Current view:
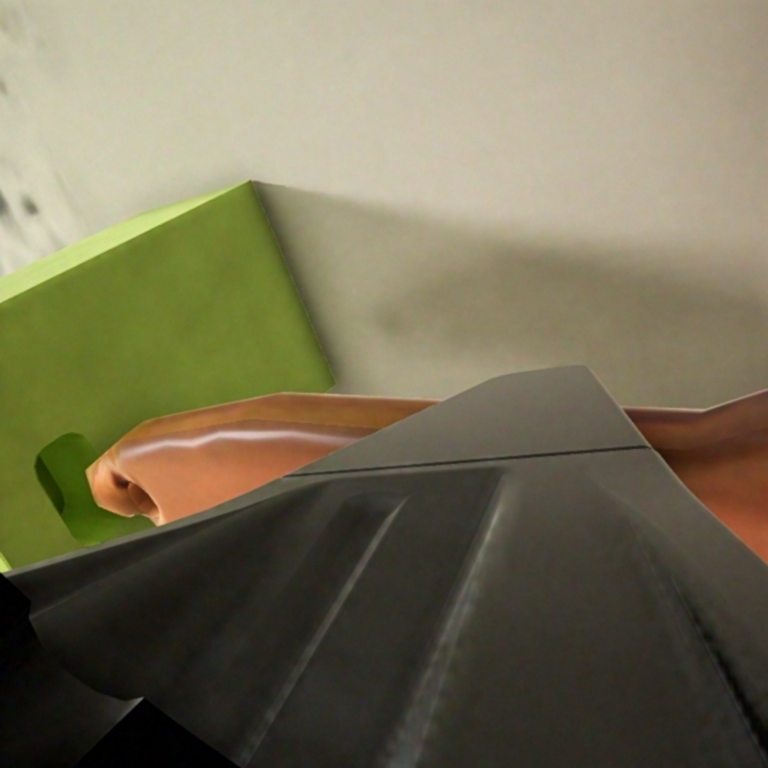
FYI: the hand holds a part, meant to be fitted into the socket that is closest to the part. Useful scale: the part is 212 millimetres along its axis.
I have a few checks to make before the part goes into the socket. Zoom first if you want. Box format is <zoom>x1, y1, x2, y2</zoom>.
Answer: <zoom>0, 250, 340, 590</zoom>
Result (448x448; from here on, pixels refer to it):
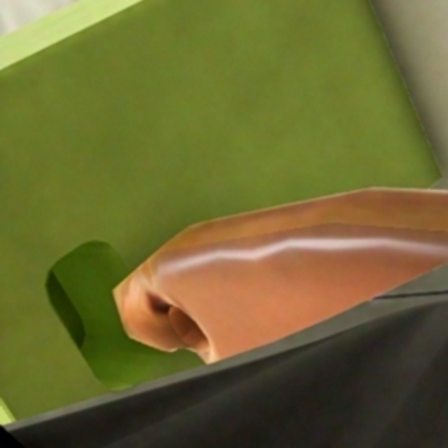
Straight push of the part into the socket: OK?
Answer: Not yet. Move the part 3 mm down in the image and 3 mm farther from the camera. Then guide it straight in.
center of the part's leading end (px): (128, 294)
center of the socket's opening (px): (108, 315)
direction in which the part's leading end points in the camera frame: [-0.79, 0.03, 0.61]
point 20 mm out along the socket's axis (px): (185, 323)
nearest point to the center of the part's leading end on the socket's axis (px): (141, 319)
